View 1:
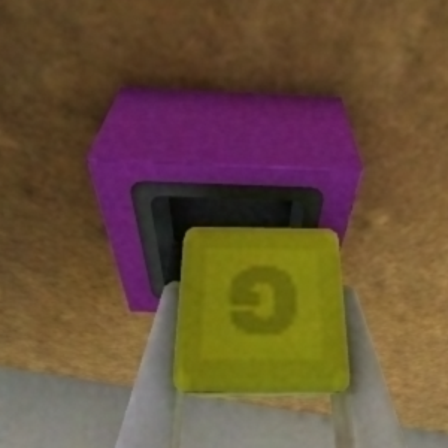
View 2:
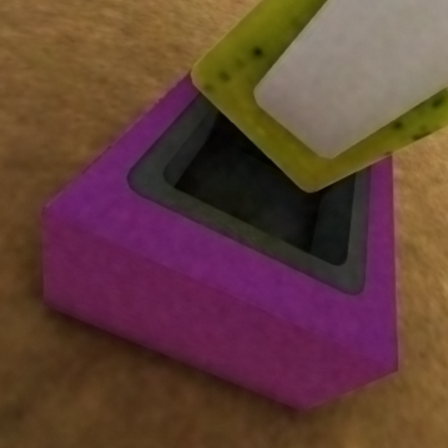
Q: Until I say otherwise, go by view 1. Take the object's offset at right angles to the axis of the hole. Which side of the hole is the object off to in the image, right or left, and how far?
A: Right, 8.9 mm
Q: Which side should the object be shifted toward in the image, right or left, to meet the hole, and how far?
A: Left, 8.9 mm
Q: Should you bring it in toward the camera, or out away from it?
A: Out away from it
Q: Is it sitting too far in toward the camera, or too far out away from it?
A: Too far in toward the camera
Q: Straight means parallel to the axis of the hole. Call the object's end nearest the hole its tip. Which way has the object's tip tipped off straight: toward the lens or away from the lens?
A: Toward the lens, by 22°.
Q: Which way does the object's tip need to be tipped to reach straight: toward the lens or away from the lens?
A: Away from the lens, by 22°.
